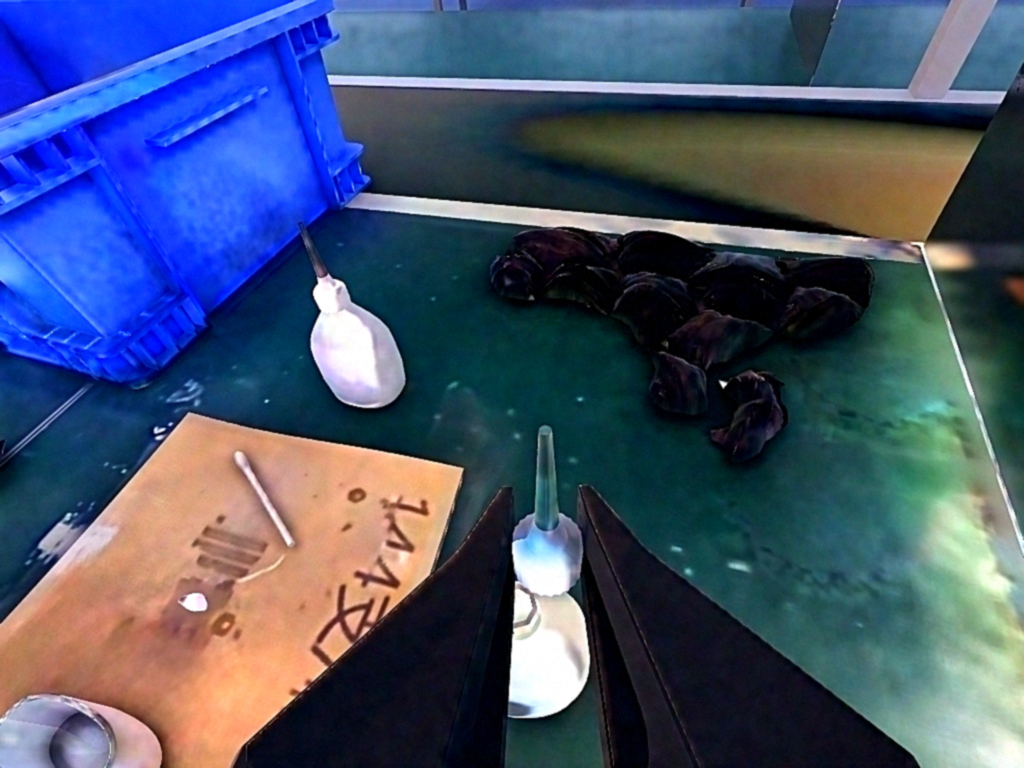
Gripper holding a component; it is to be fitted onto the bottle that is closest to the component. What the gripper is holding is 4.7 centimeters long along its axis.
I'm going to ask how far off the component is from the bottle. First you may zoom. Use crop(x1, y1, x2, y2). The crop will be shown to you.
crop(460, 430, 680, 650)
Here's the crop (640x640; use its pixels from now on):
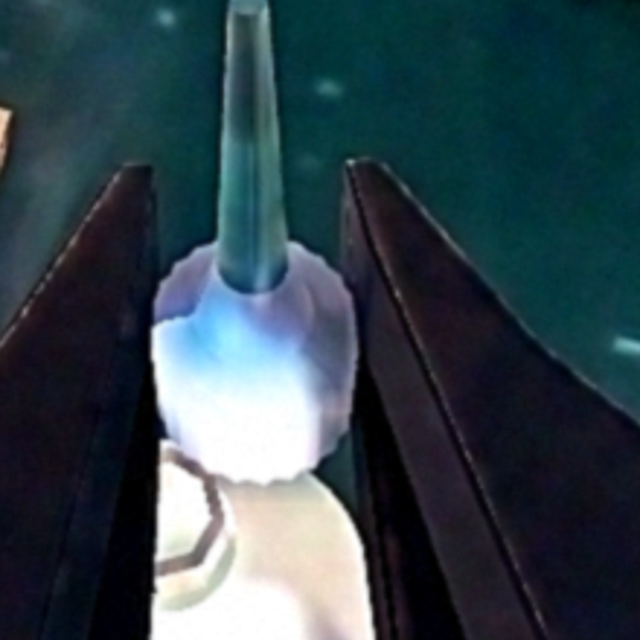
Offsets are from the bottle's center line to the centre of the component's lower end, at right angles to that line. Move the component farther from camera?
Yes
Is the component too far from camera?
No
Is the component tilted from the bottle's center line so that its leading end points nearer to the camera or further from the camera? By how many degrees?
6° nearer
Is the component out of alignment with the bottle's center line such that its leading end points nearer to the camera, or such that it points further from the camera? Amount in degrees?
6° nearer
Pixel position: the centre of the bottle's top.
x=162, y=511
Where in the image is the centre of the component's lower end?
x=254, y=385
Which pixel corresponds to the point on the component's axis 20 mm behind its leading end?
x=251, y=250
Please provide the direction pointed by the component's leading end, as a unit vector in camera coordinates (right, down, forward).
[0.06, 0.73, 0.68]
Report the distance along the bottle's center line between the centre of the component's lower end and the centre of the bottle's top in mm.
33.6 mm
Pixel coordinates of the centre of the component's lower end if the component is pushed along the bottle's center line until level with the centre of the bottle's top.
x=258, y=516
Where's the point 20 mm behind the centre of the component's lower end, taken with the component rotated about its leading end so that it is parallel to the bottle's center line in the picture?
x=251, y=275
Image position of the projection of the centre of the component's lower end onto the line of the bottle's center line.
x=137, y=380
